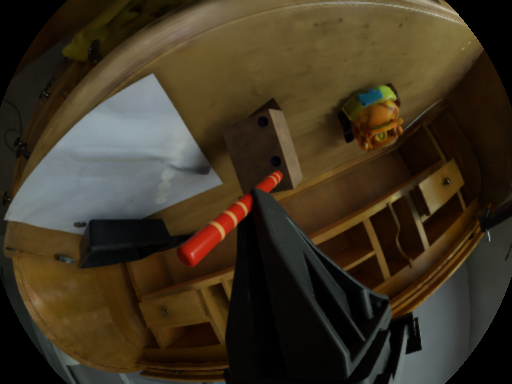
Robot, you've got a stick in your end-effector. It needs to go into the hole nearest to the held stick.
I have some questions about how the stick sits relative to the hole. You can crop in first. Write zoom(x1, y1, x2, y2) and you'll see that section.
zoom(210, 130, 310, 230)
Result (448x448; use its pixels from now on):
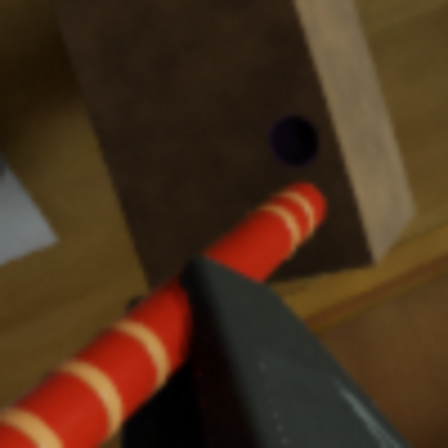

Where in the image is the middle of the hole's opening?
(293, 141)

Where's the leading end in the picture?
(303, 203)

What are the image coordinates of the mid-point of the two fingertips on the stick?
(205, 293)

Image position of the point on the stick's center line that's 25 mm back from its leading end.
(238, 262)

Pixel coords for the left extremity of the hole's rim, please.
(270, 138)

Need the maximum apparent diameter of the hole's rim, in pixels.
50

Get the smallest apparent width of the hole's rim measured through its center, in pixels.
46

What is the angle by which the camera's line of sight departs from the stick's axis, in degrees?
24

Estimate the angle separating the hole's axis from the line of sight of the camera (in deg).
23

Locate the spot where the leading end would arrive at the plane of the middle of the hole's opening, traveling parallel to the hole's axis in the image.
(342, 171)

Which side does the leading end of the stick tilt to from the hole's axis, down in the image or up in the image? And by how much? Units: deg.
0°

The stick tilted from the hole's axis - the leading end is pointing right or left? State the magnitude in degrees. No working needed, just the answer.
1° left

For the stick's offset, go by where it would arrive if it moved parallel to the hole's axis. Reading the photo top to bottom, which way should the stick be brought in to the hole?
Toward the top

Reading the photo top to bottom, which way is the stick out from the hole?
Toward the bottom

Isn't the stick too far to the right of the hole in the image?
Yes

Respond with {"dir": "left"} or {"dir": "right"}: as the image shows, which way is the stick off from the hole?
{"dir": "right"}

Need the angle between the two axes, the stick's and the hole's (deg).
1
